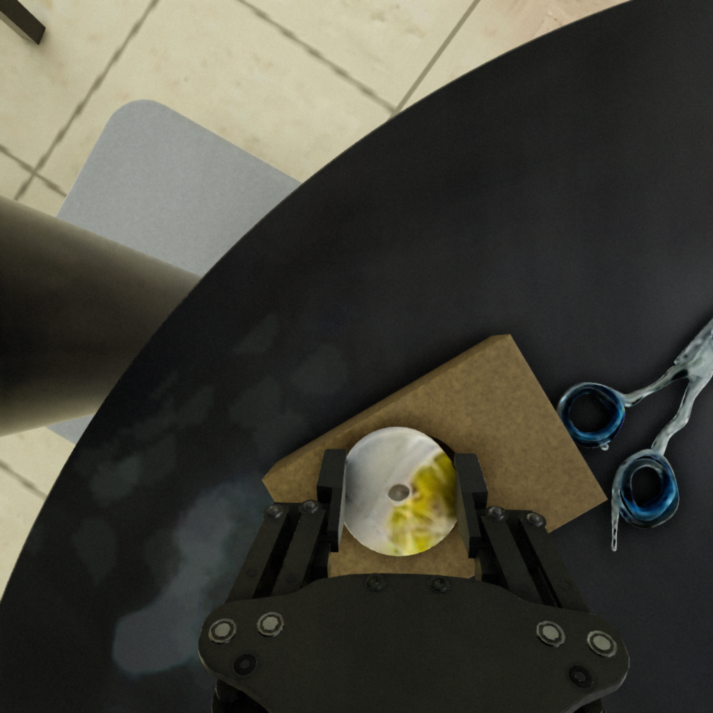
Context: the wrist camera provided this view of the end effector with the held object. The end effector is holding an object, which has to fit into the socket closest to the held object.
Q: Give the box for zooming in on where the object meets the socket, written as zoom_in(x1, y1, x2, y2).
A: zoom_in(260, 330, 550, 620)
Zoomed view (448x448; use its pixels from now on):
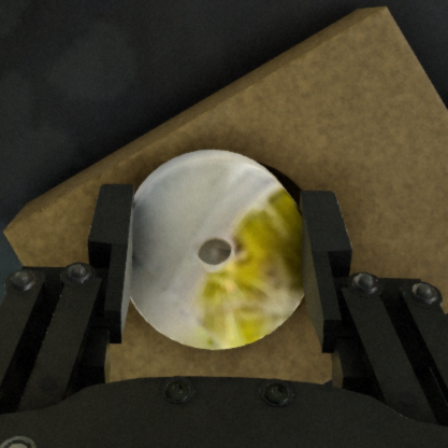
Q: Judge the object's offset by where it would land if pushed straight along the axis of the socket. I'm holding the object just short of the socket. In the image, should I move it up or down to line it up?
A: down
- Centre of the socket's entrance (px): (234, 247)
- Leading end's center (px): (211, 236)
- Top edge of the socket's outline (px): (234, 157)
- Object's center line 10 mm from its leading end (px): (213, 247)
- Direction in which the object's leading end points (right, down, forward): [0.03, 0.00, 1.00]
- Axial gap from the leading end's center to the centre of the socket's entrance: 1.1 mm
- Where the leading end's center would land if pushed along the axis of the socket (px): (211, 235)
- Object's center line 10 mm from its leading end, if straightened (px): (213, 247)
